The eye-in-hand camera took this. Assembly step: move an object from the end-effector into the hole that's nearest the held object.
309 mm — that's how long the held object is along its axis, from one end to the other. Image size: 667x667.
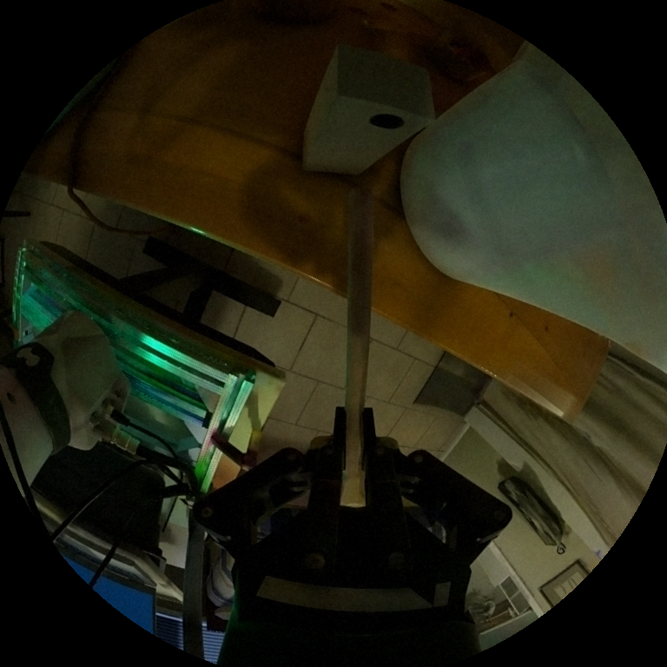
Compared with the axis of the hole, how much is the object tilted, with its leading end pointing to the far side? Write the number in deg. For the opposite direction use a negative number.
0
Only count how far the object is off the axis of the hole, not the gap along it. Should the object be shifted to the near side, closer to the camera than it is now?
Yes
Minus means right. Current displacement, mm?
12.3 mm
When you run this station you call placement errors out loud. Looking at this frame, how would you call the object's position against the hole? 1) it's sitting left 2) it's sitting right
1
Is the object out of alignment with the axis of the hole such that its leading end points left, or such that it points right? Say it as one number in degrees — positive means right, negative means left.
-1
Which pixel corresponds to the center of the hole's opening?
[386, 121]
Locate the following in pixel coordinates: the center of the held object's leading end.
[361, 187]
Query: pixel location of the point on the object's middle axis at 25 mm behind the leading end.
[361, 236]
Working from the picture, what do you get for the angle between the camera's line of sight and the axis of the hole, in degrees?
59
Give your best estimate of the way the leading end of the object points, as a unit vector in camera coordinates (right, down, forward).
[0.00, -0.95, -0.32]
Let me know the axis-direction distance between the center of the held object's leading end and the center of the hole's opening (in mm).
31.5
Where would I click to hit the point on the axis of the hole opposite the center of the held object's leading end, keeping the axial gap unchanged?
[388, 180]
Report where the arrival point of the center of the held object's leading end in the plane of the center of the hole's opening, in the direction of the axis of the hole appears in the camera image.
[361, 134]
